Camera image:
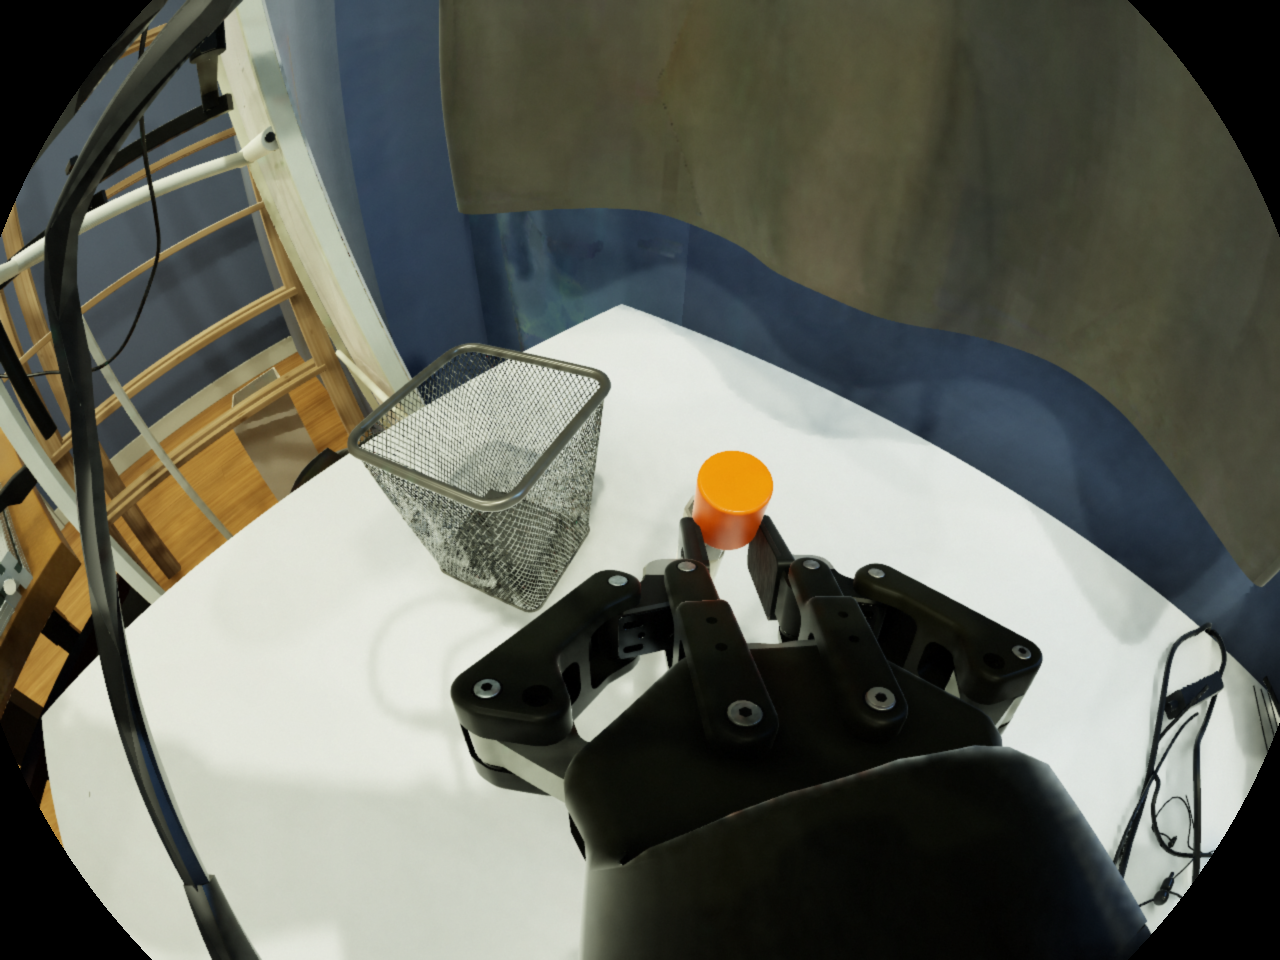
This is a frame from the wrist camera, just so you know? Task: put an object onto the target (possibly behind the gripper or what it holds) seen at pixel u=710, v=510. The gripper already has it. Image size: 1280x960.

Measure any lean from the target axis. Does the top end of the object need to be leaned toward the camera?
No

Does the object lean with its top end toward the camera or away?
toward

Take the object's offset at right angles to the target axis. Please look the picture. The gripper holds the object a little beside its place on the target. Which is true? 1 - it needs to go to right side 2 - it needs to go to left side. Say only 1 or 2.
2

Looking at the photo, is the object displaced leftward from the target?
No

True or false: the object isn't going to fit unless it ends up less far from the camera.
False

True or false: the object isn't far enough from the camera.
True
